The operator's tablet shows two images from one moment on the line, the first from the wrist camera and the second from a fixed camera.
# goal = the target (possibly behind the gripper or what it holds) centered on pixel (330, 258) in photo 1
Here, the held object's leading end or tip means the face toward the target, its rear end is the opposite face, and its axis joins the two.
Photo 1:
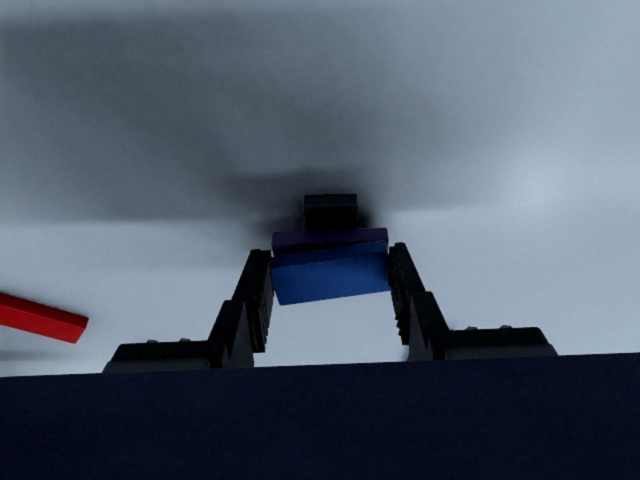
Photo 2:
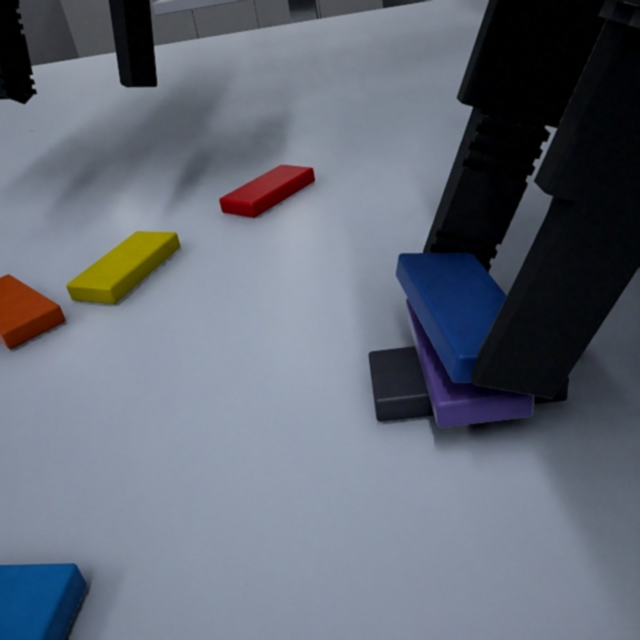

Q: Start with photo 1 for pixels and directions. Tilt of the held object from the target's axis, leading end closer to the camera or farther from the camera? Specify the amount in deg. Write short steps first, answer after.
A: Leading end at (330, 268)
10 mm back along its center line: (331, 286)
If it were straight, that would be at (331, 290)
The difference has a component of 3.5 px closer to the camera
At about 1.57 px/mm, that's 3.5 / 1.57 = 2.2 mm
Its rear end leans asin(2.2 / 10) = 13° that way, so its leading end points farther from the camera
So: 13° farther

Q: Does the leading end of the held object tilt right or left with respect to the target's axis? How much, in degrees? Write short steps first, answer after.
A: Leading end at (330, 268)
10 mm back along its center line: (331, 286)
If it were straight, that would be at (331, 290)
The difference has a component of 0.2 px right
At about 2.79 px/mm, that's 0.2 / 2.79 = 0.1 mm
Its rear end leans asin(0.1 / 10) = 1° that way, so its leading end points left
So: 1° left

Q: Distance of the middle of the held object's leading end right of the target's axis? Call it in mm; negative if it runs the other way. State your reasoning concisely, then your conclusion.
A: Leading end at (330, 268), target at (330, 258)
Gap along the axis ≈ 4.2 mm
Pushed straight on, it lands at (330, 259)
Its miss has a component of 0.1 px left
Scale that way ≈ 2.65 px/mm
Offset = 0.1 / 2.65 = 0.0 mm
So: 0.0

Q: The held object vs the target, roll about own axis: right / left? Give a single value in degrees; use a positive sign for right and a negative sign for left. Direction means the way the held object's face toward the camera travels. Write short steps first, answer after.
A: Across its leading end, its midline runs from (274, 276) to (388, 259)
Matched to the target, that would run from (273, 270) to (388, 265)
So it's rolled about 8° left
So: -8

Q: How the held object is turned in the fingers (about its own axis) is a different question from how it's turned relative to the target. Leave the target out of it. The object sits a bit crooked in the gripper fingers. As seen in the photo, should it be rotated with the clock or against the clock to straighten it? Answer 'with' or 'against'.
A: with

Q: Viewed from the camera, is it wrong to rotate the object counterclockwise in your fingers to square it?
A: Yes

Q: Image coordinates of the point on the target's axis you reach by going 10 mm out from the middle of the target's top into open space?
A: (331, 280)

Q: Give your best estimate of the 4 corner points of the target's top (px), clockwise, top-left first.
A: (270, 244), (389, 240), (386, 272), (276, 276)

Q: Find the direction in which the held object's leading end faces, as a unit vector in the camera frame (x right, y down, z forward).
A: [0.00, -0.61, 0.79]

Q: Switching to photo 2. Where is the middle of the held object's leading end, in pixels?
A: (461, 322)

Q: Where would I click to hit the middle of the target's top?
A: (461, 337)

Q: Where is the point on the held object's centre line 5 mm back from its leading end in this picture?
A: (465, 303)

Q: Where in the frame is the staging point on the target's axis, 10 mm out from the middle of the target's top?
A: (460, 300)

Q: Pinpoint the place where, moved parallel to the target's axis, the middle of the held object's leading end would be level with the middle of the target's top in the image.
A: (461, 337)
